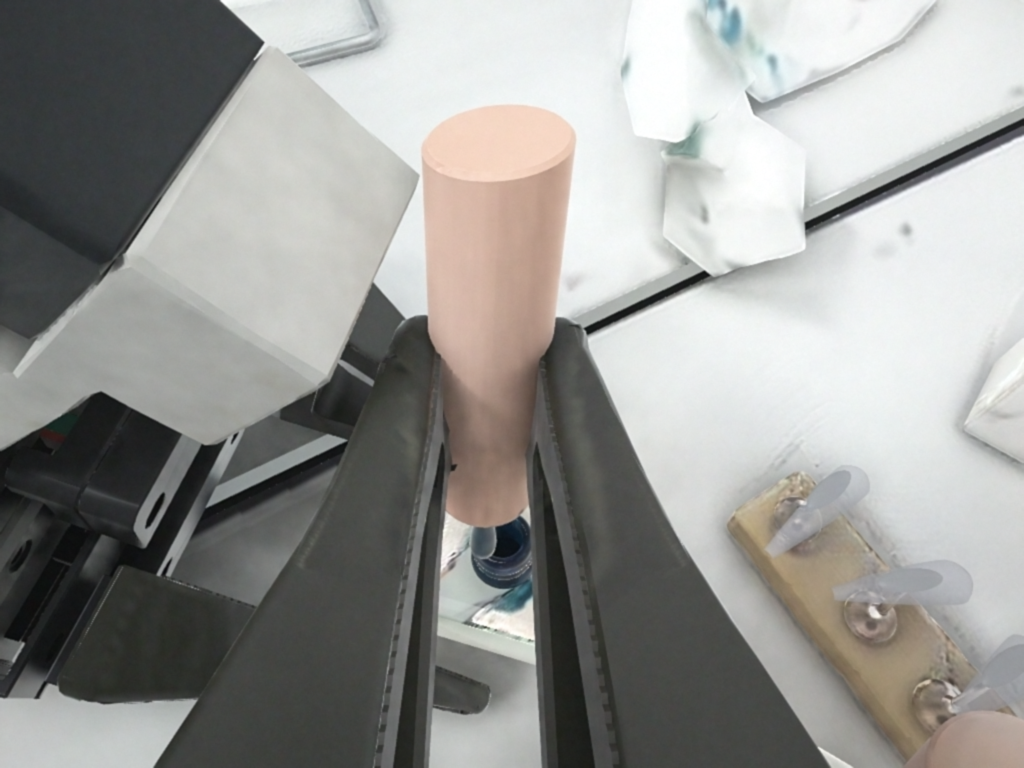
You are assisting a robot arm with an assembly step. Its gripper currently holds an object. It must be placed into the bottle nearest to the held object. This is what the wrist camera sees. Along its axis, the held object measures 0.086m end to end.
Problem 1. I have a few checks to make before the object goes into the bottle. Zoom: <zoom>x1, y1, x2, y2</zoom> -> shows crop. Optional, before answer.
<zoom>370, 490, 550, 670</zoom>
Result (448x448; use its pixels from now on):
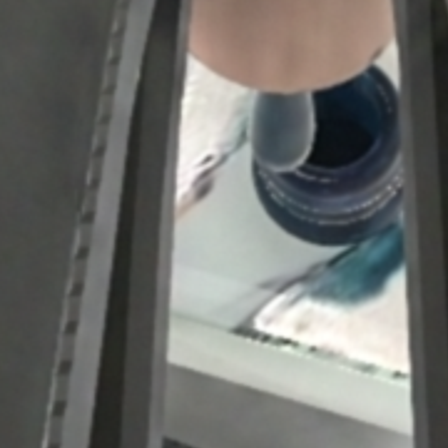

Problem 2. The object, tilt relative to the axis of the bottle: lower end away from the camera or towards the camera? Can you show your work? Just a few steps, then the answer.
Lower end at (280, 149)
20 mm back along its center line: (285, 18)
If it were straight, that would be at (265, 59)
The difference has a component of 39.0 px away from the camera
At about 14.99 px/mm, that's 39.0 / 14.99 = 2.6 mm
Its back end leans asin(2.6 / 20) = 7° that way, so its lower end points towards the camera
Answer: towards

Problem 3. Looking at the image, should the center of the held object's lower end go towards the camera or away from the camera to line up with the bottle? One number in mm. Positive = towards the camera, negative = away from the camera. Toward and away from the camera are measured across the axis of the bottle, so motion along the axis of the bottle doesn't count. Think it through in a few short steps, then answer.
Lower end at (280, 149), bottle at (331, 117)
Gap along the axis ≈ 4.7 mm
Pushed straight in, it lands at (282, 167)
Its miss has a component of 43.7 px towards the camera
Scale that way ≈ 12.94 px/mm
Offset = 43.7 / 12.94 = 3.4 mm
Answer: -3.4

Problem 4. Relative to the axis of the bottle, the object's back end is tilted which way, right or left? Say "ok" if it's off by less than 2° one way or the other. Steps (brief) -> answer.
Lower end at (280, 149)
20 mm back along its center line: (285, 18)
If it were straight, that would be at (265, 59)
The difference has a component of 23.6 px right
At about 15.75 px/mm, that's 23.6 / 15.75 = 1.5 mm
Its back end leans asin(1.5 / 20) = 4° that way, so its lower end points left
Answer: right

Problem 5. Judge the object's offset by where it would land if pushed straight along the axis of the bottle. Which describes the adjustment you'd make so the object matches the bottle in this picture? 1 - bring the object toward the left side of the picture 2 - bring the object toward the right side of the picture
2

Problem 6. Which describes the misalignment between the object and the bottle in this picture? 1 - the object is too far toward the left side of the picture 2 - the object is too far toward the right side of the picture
1
